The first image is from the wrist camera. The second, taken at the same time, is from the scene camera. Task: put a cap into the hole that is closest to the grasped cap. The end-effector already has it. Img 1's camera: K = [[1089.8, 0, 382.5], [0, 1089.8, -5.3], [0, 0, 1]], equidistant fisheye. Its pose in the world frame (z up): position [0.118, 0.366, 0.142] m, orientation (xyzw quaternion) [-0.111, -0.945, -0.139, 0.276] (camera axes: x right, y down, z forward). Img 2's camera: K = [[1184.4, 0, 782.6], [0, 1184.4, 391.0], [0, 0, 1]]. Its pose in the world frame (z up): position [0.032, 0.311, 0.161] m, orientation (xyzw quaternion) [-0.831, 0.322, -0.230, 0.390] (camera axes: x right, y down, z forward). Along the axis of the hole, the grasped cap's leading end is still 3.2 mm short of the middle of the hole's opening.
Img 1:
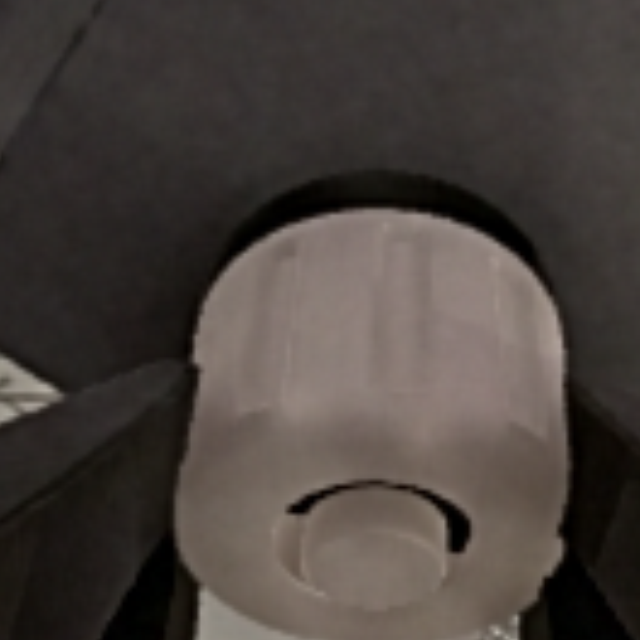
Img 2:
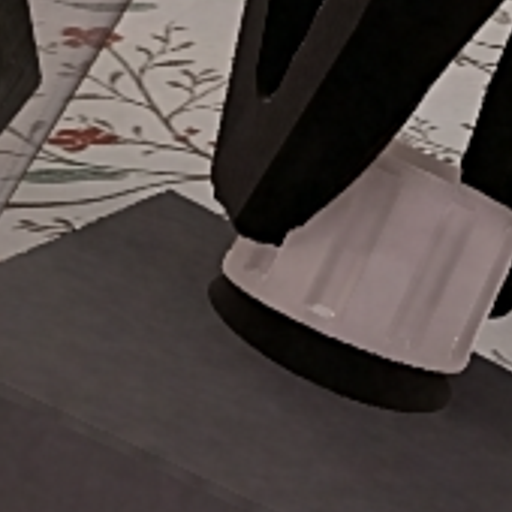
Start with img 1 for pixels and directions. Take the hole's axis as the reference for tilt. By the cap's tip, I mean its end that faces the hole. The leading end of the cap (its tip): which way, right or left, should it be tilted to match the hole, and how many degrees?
Left, 2°

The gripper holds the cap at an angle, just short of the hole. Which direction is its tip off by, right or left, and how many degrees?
Right, 2 degrees

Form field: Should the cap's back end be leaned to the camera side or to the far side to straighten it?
The back end should be leaned 9° to the camera side.

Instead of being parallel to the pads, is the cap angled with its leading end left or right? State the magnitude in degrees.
right, 1°
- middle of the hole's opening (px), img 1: (377, 333)
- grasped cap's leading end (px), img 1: (378, 356)
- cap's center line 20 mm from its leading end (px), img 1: (374, 560)
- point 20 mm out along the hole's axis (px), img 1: (380, 493)
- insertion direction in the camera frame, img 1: [-0.02, -0.24, 0.97]
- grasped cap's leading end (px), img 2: (348, 317)
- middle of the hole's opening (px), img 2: (336, 341)
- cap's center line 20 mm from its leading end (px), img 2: (421, 158)
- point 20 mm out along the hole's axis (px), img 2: (418, 192)
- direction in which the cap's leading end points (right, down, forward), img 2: [-0.45, 0.89, 0.08]
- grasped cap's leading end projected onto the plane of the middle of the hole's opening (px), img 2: (335, 340)
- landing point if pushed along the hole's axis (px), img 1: (378, 334)

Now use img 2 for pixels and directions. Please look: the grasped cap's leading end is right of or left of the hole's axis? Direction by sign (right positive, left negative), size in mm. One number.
0
